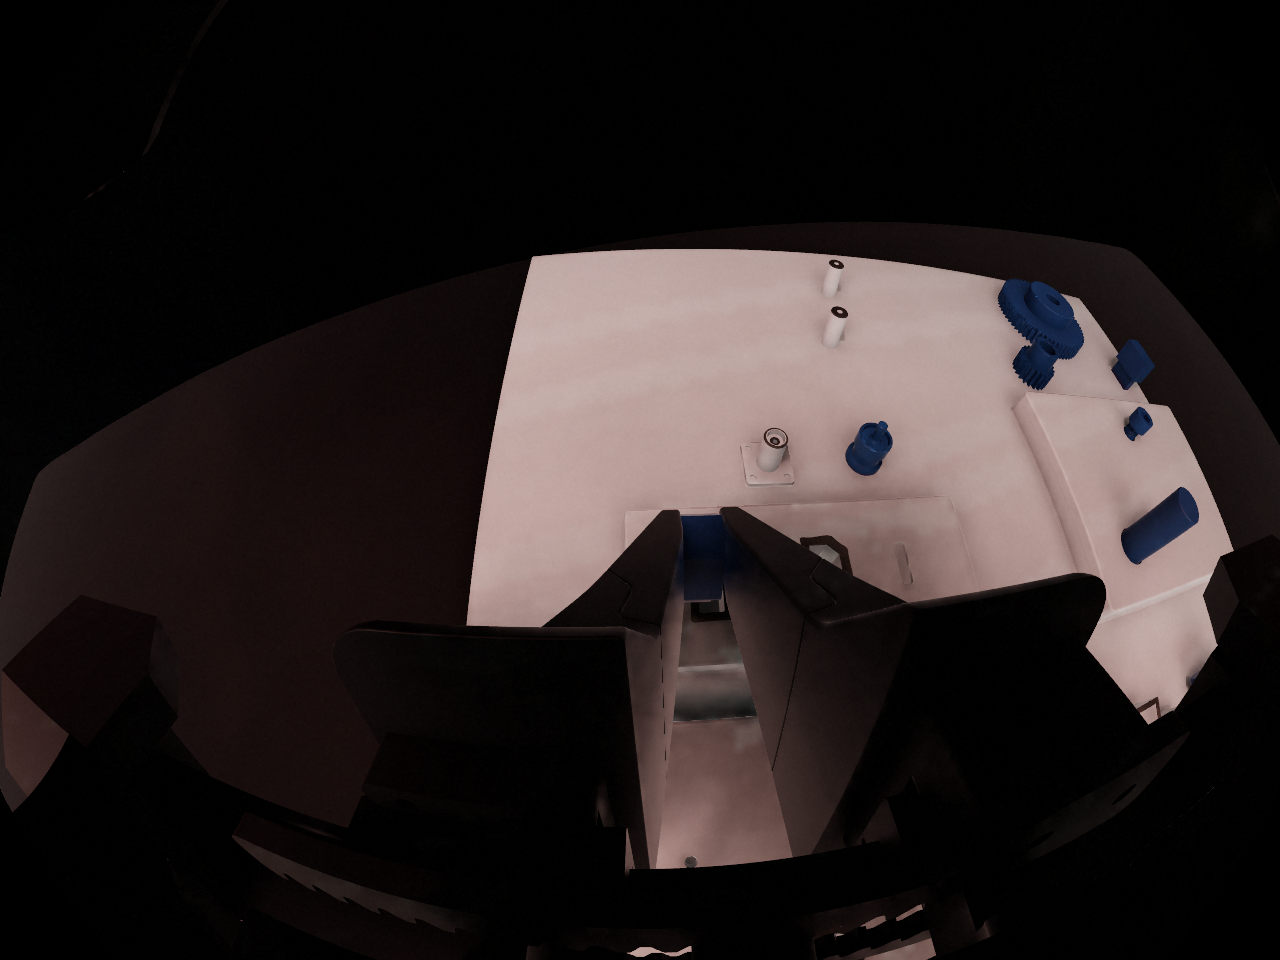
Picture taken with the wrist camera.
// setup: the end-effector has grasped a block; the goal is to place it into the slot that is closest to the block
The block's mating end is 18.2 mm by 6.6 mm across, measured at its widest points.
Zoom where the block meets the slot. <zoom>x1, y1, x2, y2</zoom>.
<zoom>610, 510, 790, 690</zoom>
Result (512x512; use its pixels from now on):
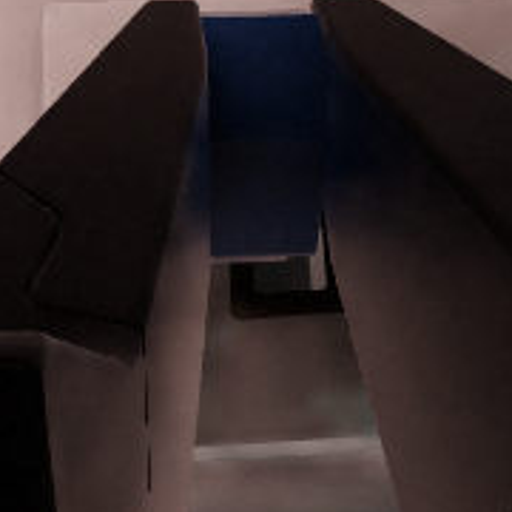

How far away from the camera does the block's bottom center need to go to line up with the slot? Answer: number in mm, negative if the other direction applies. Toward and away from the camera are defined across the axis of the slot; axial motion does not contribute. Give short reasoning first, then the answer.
Bottom at [245, 163], slot at [284, 201]
Gap along the axis ≈ 16.9 mm
Pushed straight in, it lands at [232, 222]
Its miss has a component of 34.0 px closer to the camera
Scale that way ≈ 9.16 px/mm
Offset = 34.0 / 9.16 = 3.7 mm
=> 3.7

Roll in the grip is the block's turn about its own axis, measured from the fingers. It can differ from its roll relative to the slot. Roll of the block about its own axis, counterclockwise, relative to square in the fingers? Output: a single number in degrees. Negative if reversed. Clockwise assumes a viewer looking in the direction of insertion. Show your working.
Across its bottom, its midline runs from [208, 164] to [281, 162]
Square in the fingers, that would run from [208, 165] to [281, 161]
So it's rolled about 1° clockwise
=> -1

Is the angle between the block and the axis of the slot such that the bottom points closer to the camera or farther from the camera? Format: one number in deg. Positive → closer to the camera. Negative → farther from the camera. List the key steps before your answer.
Bottom at [245, 163]
20 mm back along its center line: [259, 99]
If it were straight, that would be at [265, 72]
The difference has a component of 27.3 px closer to the camera
At about 11.7 px/mm, that's 27.3 / 11.7 = 2.3 mm
Its back end leans asin(2.3 / 20) = 7° that way, so its bottom points farther from the camera
=> -7

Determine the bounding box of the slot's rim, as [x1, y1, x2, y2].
[241, 113, 328, 293]

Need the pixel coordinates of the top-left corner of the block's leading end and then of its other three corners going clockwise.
[205, 69], [276, 67], [286, 260], [211, 263]

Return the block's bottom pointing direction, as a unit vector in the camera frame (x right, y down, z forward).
[0.05, 0.42, 0.91]

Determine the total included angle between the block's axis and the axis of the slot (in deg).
7 degrees
